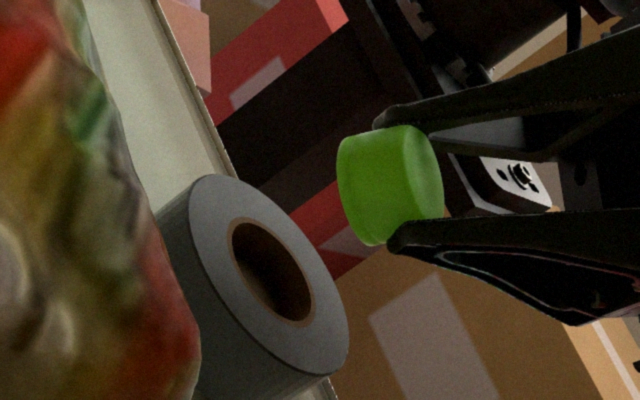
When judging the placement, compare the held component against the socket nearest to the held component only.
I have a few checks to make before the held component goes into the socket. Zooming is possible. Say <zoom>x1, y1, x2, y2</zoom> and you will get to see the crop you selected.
<zoom>170, 80, 490, 400</zoom>
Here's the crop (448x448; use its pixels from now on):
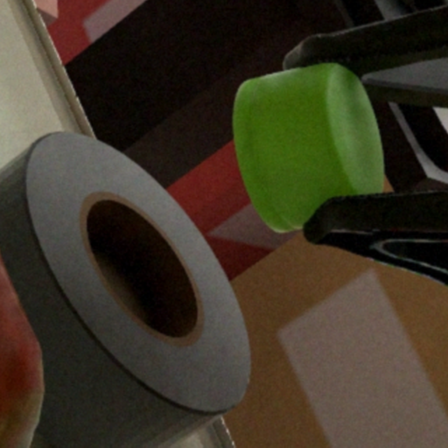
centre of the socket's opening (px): [143, 267]
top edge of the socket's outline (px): [96, 202]
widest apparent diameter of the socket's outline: 162 px
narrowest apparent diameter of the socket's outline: 72 px
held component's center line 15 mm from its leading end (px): [338, 139]
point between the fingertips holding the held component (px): [303, 140]
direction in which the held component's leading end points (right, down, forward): [-0.89, 0.21, 0.40]
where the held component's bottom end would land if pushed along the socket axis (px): [127, 256]
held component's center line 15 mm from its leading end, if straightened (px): [325, 112]

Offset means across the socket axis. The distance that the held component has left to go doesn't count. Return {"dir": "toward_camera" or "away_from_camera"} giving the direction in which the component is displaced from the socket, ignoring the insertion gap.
{"dir": "toward_camera"}

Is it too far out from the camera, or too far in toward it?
Too far in toward the camera, 2.9 mm.

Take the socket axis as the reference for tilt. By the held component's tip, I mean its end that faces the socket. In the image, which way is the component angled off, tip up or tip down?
Tip up

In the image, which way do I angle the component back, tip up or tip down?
Tip down
